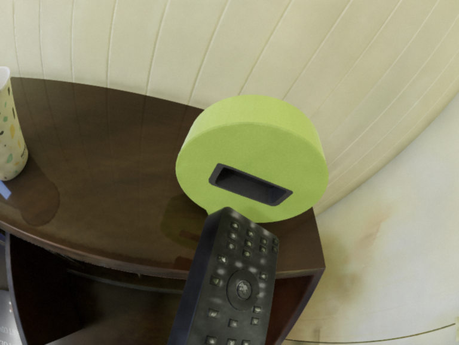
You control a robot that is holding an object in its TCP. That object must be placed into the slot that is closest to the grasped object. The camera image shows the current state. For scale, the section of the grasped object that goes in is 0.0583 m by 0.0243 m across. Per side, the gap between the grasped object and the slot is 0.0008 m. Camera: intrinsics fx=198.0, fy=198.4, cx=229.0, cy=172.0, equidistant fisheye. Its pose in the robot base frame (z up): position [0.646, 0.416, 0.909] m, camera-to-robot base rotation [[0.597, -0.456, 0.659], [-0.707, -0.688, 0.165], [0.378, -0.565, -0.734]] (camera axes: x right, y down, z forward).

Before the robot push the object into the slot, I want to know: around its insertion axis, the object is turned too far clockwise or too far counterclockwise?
Too far clockwise
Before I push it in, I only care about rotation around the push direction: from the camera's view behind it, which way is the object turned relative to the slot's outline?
Clockwise
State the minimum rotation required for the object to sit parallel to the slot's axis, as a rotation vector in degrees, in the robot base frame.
[0, -1, 4]
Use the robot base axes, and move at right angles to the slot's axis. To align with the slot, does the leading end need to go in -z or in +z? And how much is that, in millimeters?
1.3 mm +z
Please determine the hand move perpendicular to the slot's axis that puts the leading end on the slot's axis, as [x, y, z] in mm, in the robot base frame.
[0.4, -0.7, 1.3]
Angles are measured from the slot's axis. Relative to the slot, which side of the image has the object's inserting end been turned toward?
Right
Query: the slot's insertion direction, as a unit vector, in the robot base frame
[0.85, 0.52, 0.00]
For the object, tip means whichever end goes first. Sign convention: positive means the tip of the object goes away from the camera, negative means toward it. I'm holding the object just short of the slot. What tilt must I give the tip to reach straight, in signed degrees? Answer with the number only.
-2.6
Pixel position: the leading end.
[245, 226]
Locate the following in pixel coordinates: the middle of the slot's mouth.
[250, 187]
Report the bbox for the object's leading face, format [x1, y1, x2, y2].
[208, 204, 278, 242]
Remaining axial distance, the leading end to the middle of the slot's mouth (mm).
36.4 mm
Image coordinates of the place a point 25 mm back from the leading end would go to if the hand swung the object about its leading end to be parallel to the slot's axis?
[241, 257]
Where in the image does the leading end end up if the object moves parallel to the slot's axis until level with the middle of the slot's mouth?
[249, 188]
